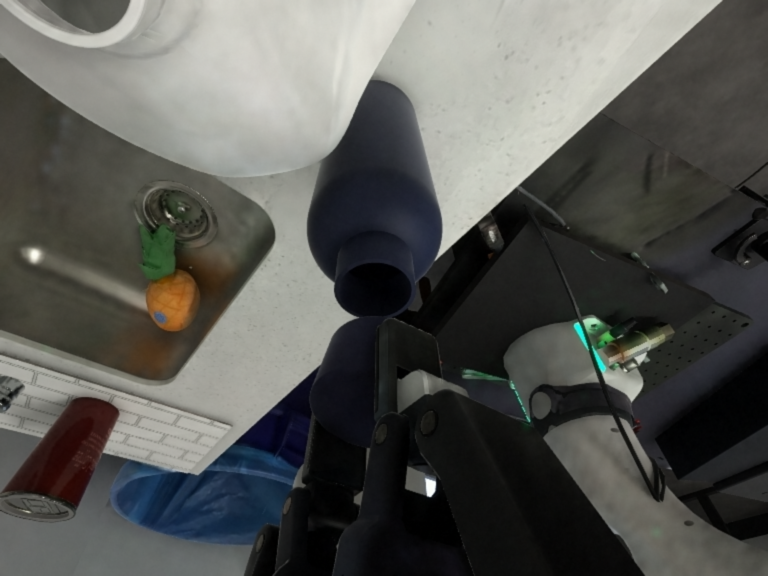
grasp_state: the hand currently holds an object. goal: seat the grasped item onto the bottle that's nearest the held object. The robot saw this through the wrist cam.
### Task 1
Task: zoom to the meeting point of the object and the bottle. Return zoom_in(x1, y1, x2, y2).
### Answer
zoom_in(250, 200, 500, 450)
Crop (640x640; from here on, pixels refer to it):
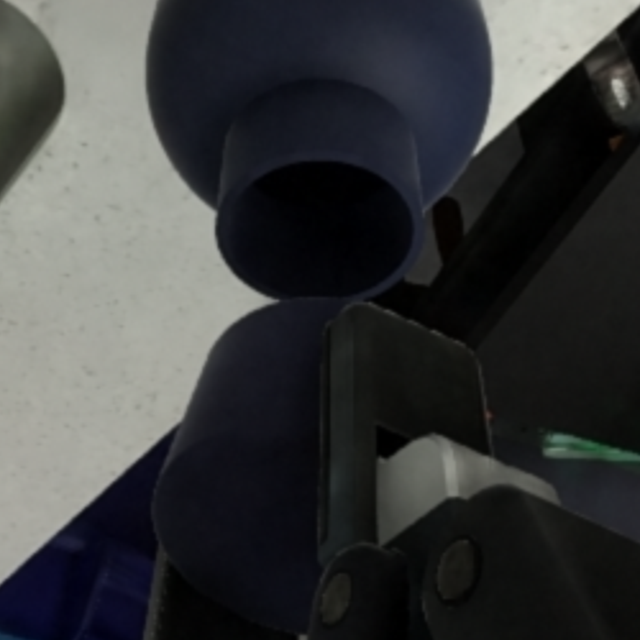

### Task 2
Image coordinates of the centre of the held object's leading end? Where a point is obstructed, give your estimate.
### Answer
(336, 400)

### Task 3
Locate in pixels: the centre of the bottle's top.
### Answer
(320, 234)

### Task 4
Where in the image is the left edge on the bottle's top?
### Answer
(214, 235)

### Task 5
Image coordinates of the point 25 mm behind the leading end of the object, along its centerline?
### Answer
(306, 531)

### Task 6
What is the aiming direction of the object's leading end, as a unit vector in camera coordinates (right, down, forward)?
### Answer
[0.15, -0.56, 0.82]

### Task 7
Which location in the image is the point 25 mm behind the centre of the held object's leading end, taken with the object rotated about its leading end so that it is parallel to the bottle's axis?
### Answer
(339, 546)

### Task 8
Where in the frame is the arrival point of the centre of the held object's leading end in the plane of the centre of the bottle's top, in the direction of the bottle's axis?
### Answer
(334, 266)

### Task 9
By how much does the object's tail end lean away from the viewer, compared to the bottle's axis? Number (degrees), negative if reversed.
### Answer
-7

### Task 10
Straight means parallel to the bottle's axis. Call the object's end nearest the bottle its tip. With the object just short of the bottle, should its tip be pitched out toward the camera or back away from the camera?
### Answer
Out toward the camera

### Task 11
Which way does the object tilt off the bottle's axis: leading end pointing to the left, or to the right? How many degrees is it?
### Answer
right, 10 degrees

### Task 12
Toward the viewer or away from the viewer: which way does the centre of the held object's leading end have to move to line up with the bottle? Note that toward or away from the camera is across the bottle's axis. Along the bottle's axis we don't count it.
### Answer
toward

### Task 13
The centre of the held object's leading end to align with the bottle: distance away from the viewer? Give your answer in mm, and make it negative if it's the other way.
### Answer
-7.8

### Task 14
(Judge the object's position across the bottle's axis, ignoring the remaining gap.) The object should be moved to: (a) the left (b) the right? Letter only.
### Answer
a

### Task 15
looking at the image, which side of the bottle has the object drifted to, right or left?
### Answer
right
